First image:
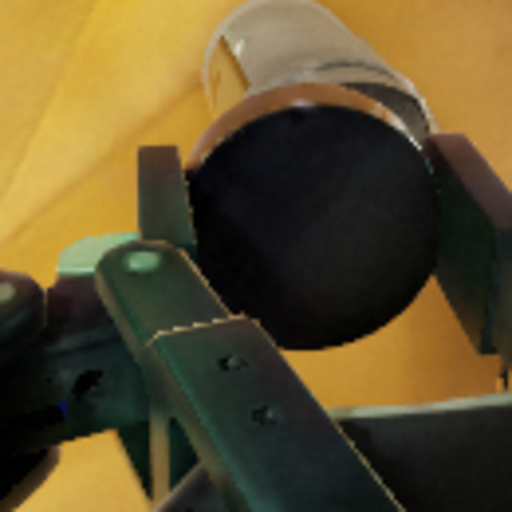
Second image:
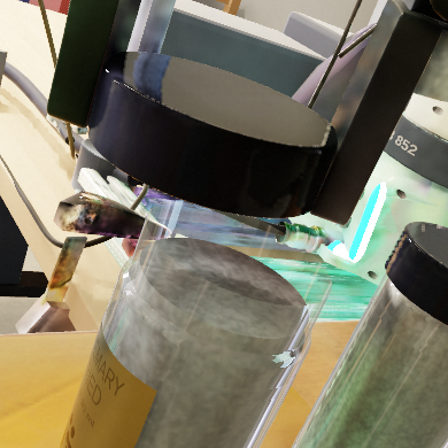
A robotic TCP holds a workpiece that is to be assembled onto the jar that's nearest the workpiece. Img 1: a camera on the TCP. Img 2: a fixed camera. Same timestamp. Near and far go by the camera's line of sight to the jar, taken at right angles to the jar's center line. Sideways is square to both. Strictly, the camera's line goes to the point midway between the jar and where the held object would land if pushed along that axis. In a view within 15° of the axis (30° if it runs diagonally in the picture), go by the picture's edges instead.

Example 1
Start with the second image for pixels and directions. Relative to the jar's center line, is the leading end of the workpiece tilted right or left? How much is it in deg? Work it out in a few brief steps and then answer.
Leading end at [206, 162]
10 mm back along its center line: [222, 111]
If it were straight, that would be at [225, 112]
The difference has a component of 3.2 px left
At about 5.55 px/mm, that's 3.2 / 5.55 = 0.6 mm
Its rear end leans asin(0.6 / 10) = 3° that way, so its leading end points right
Answer: right, 3 degrees
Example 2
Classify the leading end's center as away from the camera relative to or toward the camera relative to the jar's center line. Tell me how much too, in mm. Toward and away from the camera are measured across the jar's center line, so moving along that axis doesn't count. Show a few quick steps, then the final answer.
The second image: leading end at [206, 162], jar at [227, 284]
The first image: leading end at [304, 205], jar at [345, 167]
Let g be the gap along the axis, d the offset away from the second image's camera, and s the offset to the right in the second image
s ≈ -12.5 mm
In the second image it looks 19.6 mm out along the axis: 0.9 g + 0.43 d + 0.02 s = 19.6
In the first image it looks 1.4 mm out along the axis: 0.4 g - 0.74 d + 0.54 s = 1.4
Solving: g = 21.7 mm, d = 0.7 mm
Answer: away, 0.7 mm
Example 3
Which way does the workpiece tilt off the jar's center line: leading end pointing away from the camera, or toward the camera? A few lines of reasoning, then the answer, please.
Leading end at [206, 162]
10 mm back along its center line: [222, 111]
If it were straight, that would be at [225, 112]
The difference has a component of 0.3 px toward the camera
At about 1.26 px/mm, that's 0.3 / 1.26 = 0.2 mm
Its rear end leans asin(0.2 / 10) = 1° that way, so its leading end points away from the camera
Answer: away
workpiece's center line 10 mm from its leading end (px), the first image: [311, 229]
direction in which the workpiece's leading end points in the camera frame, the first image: [0.01, -0.35, 0.94]
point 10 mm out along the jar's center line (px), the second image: [245, 242]
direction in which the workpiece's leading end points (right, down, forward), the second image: [-0.32, 0.83, 0.46]
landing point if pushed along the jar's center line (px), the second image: [170, 259]
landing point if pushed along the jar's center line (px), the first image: [283, 164]
